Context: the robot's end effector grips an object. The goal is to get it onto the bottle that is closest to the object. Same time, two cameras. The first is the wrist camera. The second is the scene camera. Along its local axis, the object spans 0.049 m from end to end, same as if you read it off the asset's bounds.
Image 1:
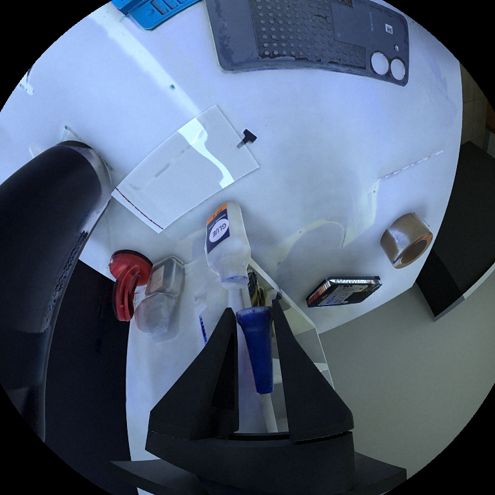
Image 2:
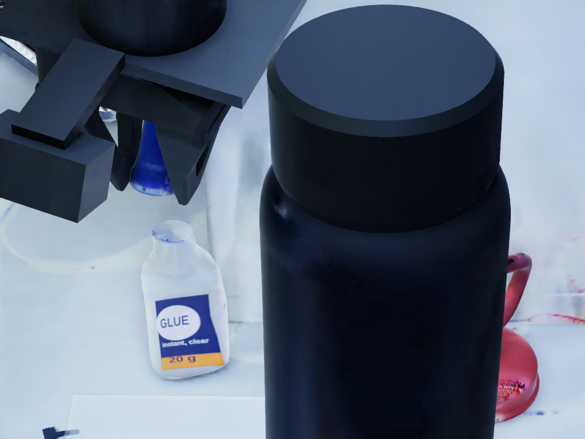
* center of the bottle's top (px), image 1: (235, 283)
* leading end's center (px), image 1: (254, 311)
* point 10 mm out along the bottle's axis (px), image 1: (237, 296)
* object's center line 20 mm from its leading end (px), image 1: (259, 343)
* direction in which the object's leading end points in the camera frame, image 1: [-0.13, -0.83, 0.55]
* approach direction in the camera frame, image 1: [-0.16, -0.72, 0.67]
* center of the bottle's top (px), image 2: (172, 231)
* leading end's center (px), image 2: (155, 184)
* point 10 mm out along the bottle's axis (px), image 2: (170, 212)
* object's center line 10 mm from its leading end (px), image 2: (157, 163)
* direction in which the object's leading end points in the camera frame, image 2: [-0.09, 0.87, 0.49]
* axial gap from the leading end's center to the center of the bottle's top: 20.2 mm
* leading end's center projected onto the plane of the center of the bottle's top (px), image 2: (159, 222)
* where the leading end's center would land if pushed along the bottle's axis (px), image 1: (248, 283)
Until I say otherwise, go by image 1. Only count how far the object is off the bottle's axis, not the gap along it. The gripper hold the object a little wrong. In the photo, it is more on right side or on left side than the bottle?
Right side
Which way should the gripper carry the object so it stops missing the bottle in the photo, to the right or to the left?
It should carry it to the left.
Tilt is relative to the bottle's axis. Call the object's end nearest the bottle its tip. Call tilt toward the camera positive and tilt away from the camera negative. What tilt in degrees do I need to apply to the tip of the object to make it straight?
-9°
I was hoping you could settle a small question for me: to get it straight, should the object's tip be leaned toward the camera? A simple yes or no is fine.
No
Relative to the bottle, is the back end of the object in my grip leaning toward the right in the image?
No
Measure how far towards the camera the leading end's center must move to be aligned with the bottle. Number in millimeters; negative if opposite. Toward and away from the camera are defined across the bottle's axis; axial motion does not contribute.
3.2
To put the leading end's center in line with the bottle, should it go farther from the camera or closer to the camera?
closer
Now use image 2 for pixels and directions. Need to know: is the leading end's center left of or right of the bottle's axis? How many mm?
5.3 mm left
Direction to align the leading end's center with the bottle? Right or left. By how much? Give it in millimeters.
5.3 mm right
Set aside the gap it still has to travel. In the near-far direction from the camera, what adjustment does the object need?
Move it nearer the camera.
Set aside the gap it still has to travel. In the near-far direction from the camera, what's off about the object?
It's too far from the camera.
